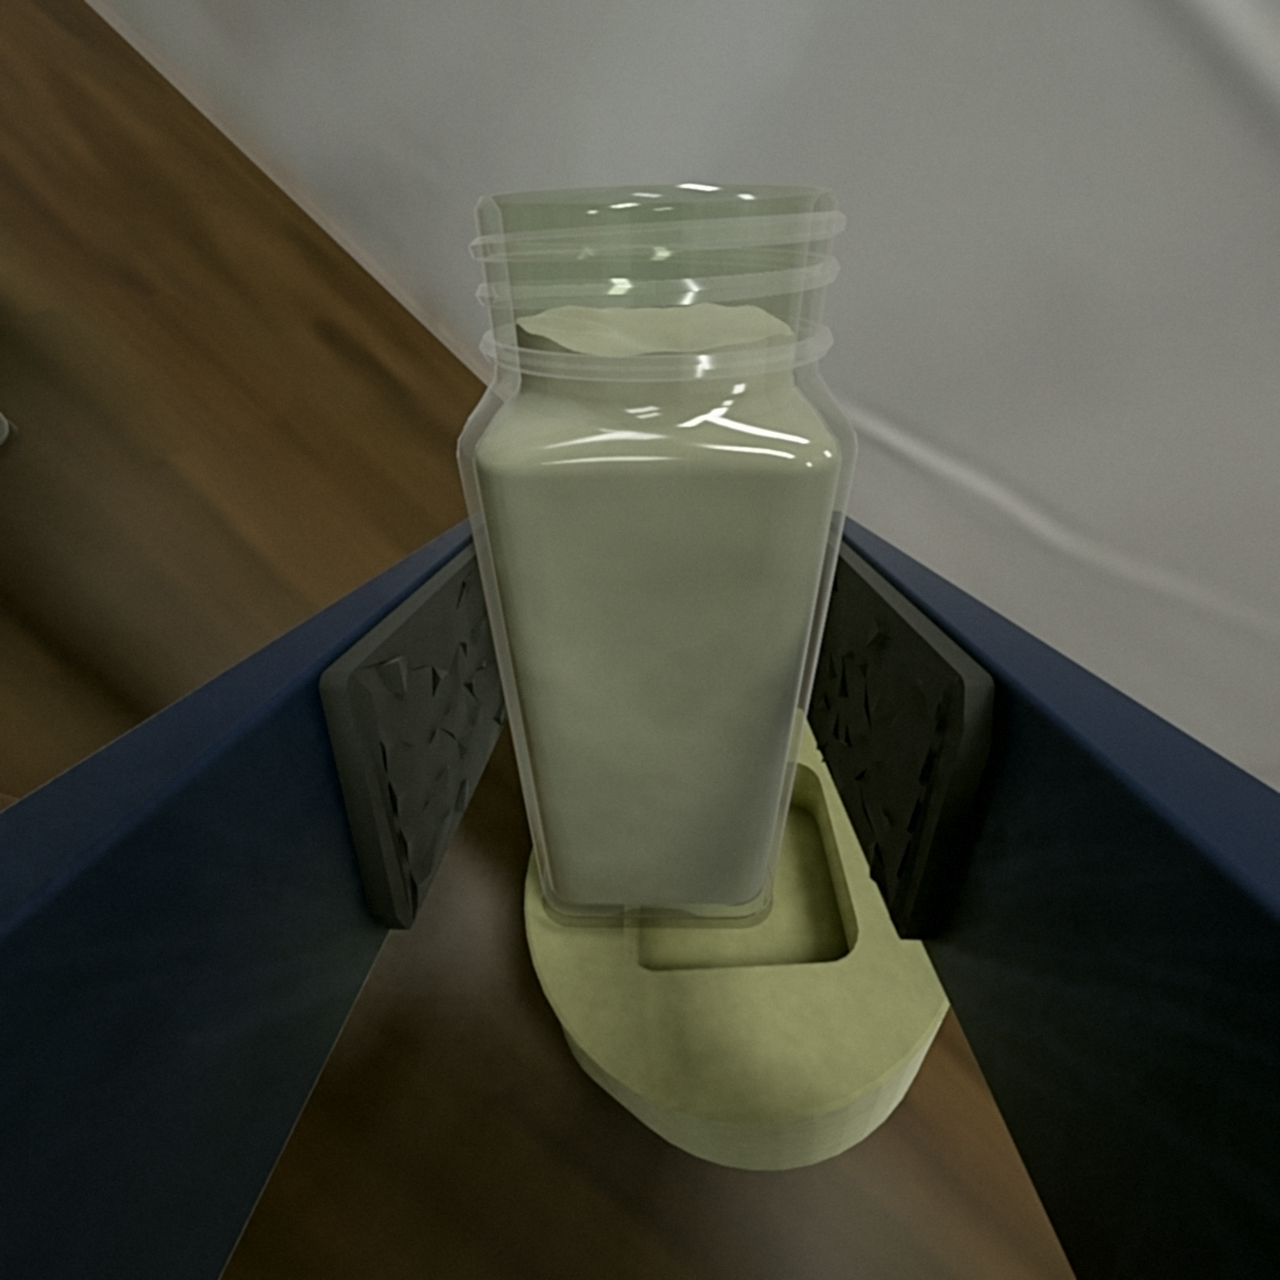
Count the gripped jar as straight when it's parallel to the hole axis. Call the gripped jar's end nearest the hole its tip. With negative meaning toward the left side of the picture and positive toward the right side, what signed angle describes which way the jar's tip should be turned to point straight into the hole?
+9.4°

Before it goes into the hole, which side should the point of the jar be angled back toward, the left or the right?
It should be angled back toward the right.

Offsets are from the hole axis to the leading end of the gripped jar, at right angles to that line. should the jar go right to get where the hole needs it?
yes

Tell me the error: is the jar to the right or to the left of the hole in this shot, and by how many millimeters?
To the left, 13.2 millimeters

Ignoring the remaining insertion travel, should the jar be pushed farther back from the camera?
No.

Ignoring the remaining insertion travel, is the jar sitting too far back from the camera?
Yes.

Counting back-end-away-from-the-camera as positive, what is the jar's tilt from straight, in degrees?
4.6 degrees

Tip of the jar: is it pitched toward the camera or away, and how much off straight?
Toward, 4.6°

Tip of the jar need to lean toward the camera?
No
